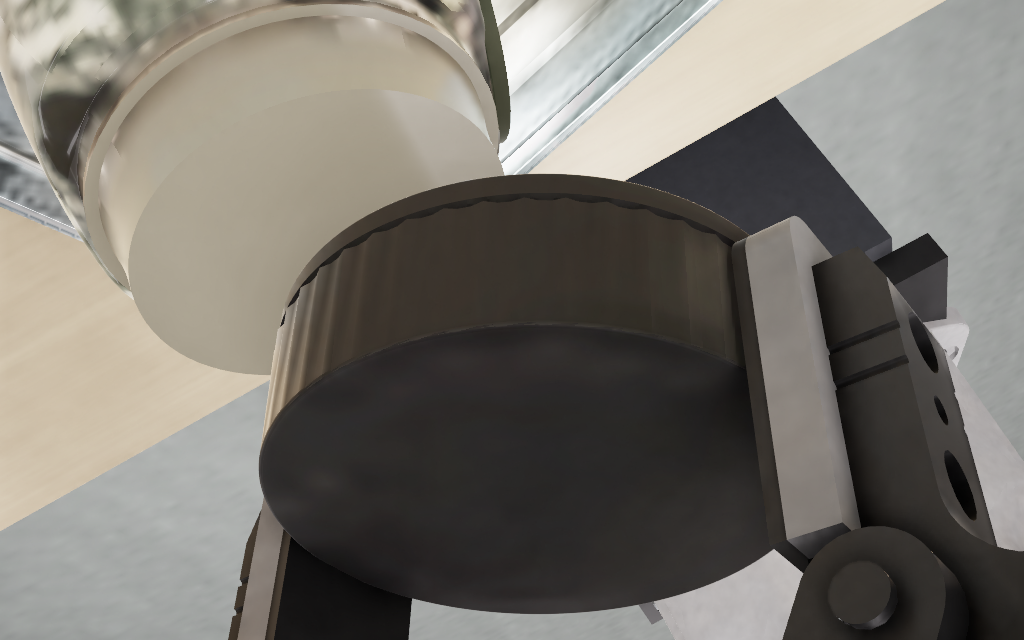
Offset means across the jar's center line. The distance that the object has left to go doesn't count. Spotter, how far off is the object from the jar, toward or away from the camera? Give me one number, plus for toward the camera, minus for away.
+3.8 mm
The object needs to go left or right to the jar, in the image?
Left
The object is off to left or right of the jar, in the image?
Right
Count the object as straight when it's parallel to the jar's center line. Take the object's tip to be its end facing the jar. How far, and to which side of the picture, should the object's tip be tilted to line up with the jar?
22° to the left
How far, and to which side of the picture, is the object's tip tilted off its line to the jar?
22° to the right
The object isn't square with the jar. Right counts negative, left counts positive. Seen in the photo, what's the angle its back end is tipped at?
22°
